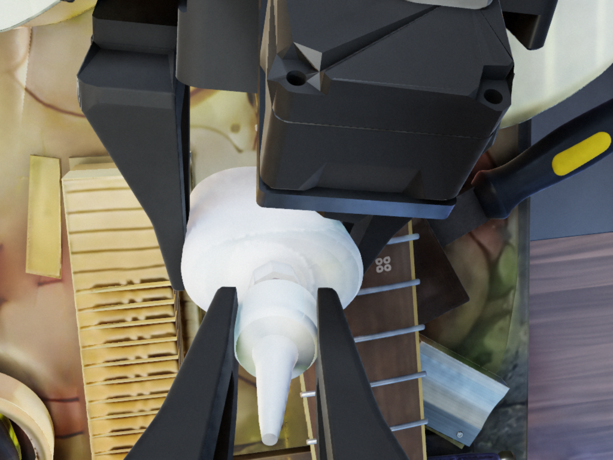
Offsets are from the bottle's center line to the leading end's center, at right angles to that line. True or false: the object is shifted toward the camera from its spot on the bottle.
True
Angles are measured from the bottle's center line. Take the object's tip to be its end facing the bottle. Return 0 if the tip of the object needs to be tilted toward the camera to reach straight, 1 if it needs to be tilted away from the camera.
1
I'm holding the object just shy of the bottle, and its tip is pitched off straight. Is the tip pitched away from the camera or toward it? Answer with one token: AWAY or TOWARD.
TOWARD
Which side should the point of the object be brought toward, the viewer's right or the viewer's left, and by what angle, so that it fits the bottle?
The viewer's left, 8°
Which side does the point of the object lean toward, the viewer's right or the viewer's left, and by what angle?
The viewer's right, 8°
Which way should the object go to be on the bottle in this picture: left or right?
right
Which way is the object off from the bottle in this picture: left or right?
left
